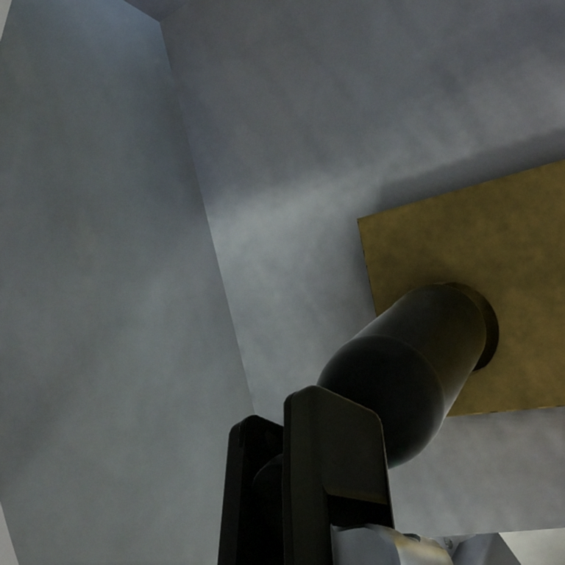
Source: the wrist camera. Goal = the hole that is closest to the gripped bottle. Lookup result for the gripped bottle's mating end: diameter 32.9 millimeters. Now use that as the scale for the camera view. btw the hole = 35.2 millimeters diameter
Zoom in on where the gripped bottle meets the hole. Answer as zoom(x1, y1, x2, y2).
zoom(325, 210, 565, 450)
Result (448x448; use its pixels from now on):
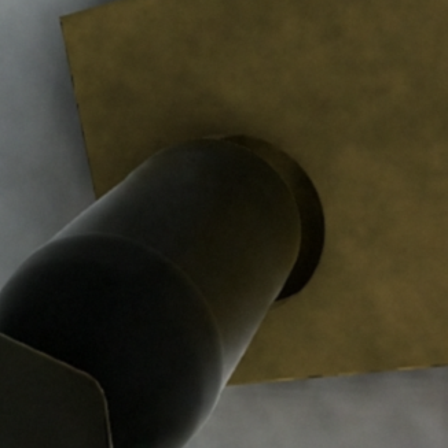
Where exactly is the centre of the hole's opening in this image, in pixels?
[230, 224]
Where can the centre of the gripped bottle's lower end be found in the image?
[213, 220]
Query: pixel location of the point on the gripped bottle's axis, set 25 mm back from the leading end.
[173, 266]
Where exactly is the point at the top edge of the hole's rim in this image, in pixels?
[230, 133]
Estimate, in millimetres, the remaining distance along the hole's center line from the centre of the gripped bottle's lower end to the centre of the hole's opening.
Can't tell exactly when looking along the axis: about 0 to 14 mm. A side view would settle it.
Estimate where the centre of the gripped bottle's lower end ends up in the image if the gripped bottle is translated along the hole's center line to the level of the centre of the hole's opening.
[223, 217]
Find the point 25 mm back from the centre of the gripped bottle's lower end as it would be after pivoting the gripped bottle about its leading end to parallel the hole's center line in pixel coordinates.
[177, 230]
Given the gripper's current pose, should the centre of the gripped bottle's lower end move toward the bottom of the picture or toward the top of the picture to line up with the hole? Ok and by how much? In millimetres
1.4 mm down
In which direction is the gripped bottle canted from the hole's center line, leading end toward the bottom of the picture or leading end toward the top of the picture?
Up
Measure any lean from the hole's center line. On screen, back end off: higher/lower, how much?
Lower, 14°
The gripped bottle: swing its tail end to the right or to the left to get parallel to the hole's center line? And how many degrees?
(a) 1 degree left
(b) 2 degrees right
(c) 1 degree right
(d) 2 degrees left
b
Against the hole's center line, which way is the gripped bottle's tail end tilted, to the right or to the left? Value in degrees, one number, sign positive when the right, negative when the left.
-2
